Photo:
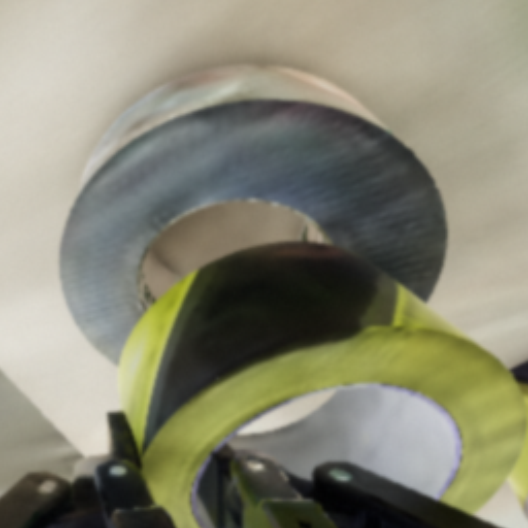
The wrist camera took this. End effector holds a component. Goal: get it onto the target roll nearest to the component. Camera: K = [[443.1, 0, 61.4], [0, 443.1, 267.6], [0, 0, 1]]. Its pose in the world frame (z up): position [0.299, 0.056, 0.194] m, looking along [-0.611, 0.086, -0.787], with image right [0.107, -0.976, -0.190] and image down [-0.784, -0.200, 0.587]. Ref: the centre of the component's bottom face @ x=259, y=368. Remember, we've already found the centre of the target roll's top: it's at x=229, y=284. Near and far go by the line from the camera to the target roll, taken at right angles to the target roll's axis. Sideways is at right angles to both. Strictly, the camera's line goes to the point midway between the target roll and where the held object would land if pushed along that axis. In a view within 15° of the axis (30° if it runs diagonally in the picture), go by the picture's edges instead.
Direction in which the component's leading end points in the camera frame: [-0.01, -0.48, 0.88]
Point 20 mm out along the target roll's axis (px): x=235, y=319
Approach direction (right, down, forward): [0.19, -0.59, 0.79]
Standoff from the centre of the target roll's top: 15.2 mm
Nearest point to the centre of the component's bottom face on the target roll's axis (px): x=233, y=310
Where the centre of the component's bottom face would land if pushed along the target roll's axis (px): x=253, y=341
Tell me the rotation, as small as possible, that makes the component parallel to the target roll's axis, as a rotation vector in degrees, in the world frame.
[-10, -9, 0]
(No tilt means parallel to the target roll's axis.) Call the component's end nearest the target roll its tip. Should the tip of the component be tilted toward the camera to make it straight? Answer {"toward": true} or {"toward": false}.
{"toward": true}
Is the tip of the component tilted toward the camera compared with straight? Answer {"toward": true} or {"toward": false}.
{"toward": false}
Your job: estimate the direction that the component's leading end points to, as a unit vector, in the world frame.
[-0.16, 0.18, -0.97]
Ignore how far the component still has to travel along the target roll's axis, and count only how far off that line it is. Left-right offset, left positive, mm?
-4.9 mm
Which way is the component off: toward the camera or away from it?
Away from the camera, 32.3 mm.
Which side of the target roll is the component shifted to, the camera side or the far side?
The far side, 32.3 mm.
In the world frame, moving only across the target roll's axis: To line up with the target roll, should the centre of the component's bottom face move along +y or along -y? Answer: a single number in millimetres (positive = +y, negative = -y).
19.1
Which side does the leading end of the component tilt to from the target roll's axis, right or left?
Left
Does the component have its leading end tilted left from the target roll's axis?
Yes
